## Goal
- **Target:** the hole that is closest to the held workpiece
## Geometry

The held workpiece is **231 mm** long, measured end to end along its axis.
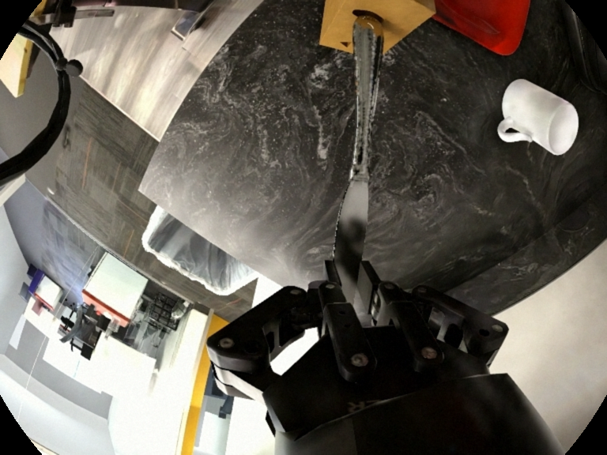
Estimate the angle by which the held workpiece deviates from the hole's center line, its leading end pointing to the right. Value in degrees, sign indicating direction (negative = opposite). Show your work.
Leading end at [368, 16]
50 mm back along its center line: [367, 78]
If it were straight, that would be at [365, 73]
The difference has a component of 1.8 px to the right
At about 1.61 px/mm, that's 1.8 / 1.61 = 1.1 mm
Its rear end leans asin(1.1 / 50) = 1° that way, so its leading end points to the left
So: -1
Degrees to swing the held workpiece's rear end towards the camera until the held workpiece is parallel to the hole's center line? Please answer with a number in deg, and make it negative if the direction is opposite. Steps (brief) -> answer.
Leading end at [368, 16]
50 mm back along its center line: [367, 78]
If it were straight, that would be at [365, 73]
The difference has a component of 4.6 px further from the camera
At about 0.71 px/mm, that's 4.6 / 0.71 = 6.5 mm
Its rear end leans asin(6.5 / 50) = 7° that way, so its leading end points nearer to the camera
So: 7
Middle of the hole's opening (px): [368, 16]
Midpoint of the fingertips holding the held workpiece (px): [345, 273]
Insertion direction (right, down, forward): [0.12, -0.98, -0.17]
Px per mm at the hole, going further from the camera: 0.9
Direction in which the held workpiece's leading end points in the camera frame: [0.07, -0.96, -0.29]
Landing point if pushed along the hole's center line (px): [368, 16]
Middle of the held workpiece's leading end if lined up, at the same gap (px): [368, 16]
